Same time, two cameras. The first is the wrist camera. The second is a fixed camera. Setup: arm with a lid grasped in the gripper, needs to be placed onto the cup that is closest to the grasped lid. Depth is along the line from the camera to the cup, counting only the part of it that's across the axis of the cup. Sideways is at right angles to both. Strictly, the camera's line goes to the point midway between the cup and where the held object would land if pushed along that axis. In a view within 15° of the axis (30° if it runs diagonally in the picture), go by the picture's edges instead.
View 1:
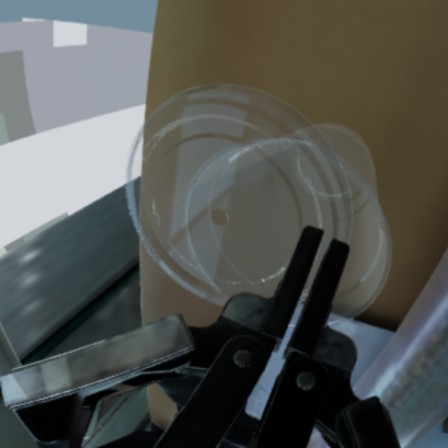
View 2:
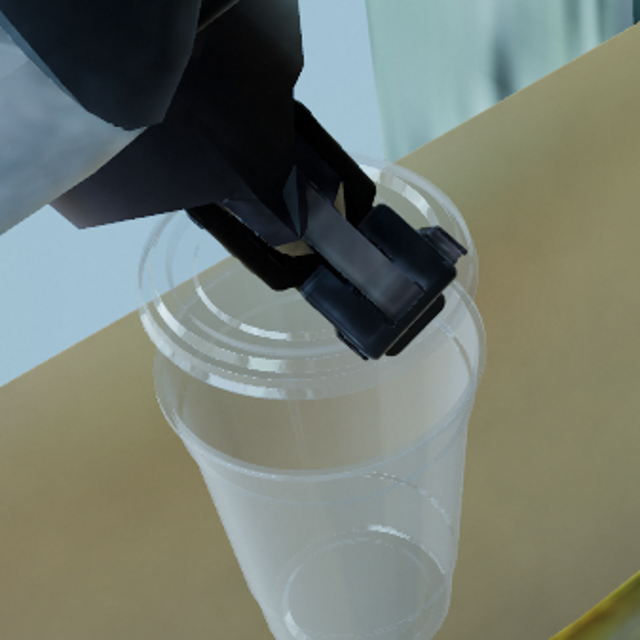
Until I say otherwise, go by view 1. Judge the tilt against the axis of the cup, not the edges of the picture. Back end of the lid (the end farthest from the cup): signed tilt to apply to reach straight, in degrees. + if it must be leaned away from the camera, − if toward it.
2°
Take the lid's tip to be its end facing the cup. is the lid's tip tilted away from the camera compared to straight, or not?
yes
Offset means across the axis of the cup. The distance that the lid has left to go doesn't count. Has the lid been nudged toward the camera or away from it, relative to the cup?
Toward it
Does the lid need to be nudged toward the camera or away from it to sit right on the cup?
Away from it
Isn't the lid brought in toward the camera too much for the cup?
Yes
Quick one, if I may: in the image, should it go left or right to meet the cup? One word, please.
right
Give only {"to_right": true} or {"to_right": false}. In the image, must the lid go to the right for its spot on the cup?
{"to_right": true}
